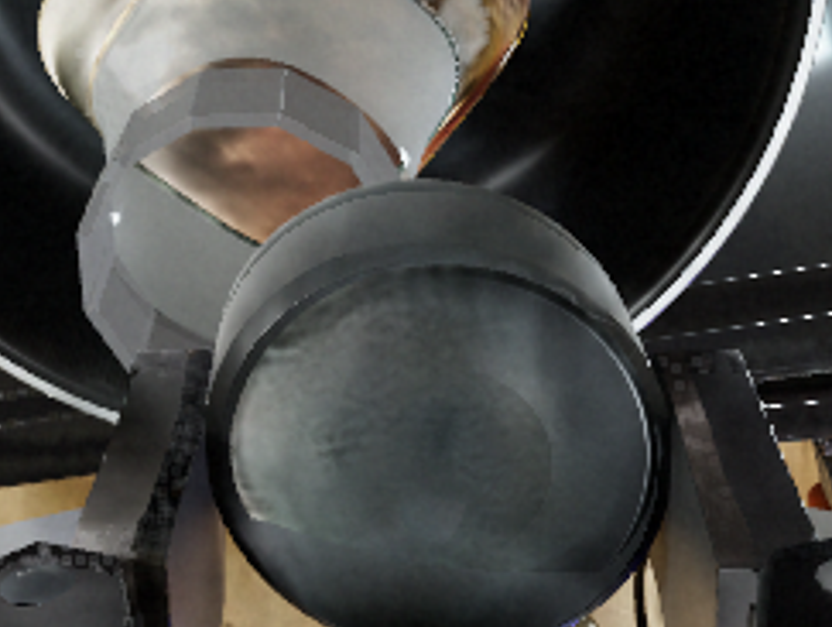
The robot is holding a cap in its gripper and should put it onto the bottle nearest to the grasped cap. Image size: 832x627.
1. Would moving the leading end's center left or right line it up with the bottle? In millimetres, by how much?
left, 18 mm
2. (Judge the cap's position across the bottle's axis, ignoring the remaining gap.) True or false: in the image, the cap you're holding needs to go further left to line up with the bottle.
True
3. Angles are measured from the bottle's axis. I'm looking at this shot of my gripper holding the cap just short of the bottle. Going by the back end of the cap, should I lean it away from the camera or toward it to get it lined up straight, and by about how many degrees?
Away from the camera, 4°
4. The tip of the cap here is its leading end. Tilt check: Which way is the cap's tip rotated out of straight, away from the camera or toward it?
The tip is rotated 4° away from the camera.
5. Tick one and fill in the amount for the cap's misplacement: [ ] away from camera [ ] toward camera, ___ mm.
Away from camera, 3 mm
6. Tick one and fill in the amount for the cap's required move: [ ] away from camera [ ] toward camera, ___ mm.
Toward camera, 3 mm
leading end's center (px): [427, 375]
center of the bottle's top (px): [242, 271]
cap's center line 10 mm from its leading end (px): [431, 419]
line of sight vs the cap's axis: 23°
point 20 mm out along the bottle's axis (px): [230, 357]
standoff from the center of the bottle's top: 18 mm
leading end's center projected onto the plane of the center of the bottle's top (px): [419, 297]
